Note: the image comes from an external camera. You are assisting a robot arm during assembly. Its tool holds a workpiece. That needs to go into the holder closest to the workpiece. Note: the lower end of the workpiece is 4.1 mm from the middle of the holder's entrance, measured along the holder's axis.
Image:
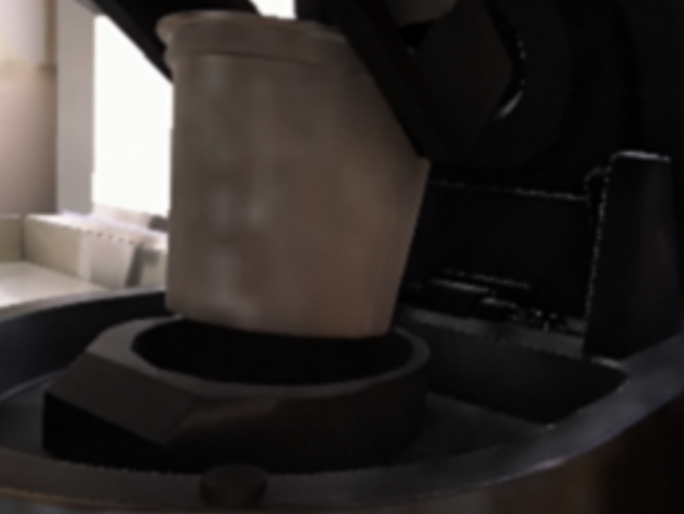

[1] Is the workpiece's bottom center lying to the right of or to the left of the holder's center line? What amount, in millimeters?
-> 0.0 mm
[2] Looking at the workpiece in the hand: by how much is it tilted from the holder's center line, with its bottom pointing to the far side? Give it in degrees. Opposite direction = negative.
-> -6.2
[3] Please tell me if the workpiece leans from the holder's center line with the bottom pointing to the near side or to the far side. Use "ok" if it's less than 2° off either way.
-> near side
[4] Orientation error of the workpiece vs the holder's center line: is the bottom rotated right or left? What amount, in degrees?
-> left, 5.6°
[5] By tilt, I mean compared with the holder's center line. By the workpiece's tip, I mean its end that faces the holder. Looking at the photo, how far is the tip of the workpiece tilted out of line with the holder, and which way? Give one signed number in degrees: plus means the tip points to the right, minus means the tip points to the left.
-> -5.6°
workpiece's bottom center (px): [281, 320]
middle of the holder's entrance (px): [279, 344]
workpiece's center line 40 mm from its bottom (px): [314, 87]
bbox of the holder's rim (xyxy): [131, 314, 414, 387]
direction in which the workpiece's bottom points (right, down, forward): [-0.14, 0.99, -0.02]
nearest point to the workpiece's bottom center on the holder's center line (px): [280, 321]
